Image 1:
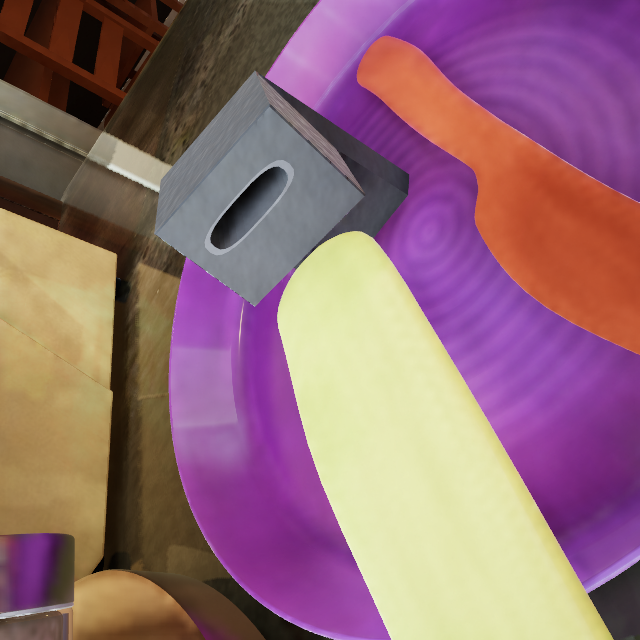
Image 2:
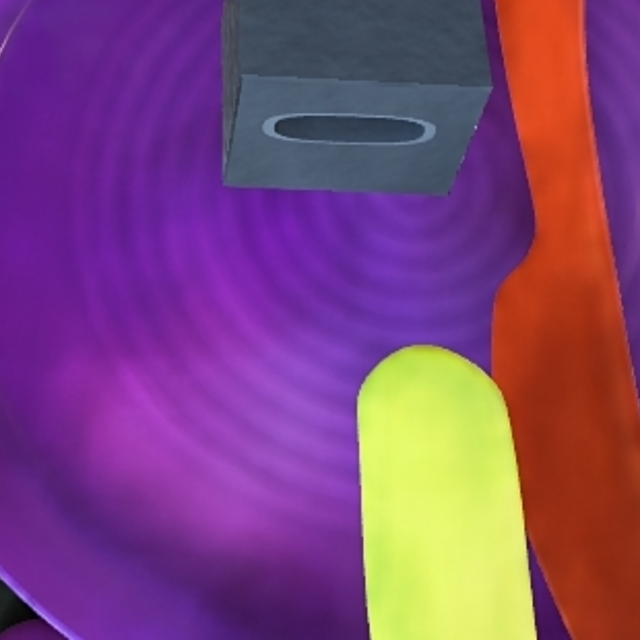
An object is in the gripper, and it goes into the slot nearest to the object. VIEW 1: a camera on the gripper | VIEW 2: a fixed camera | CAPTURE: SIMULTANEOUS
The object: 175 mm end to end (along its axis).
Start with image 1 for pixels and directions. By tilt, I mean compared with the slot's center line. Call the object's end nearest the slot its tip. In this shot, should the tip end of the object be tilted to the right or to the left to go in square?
It should be tilted to the right.
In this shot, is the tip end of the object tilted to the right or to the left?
It's tilted to the left.
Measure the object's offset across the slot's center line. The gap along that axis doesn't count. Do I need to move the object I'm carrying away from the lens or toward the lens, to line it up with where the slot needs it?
I need to move it away from the lens.
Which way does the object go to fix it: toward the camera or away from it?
Away from the camera, 2 mm.
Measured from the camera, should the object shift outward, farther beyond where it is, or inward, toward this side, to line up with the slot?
Outward
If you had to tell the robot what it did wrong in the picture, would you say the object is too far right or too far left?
I'd say it's too far right.
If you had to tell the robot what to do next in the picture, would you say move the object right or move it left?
I'd say move it left.
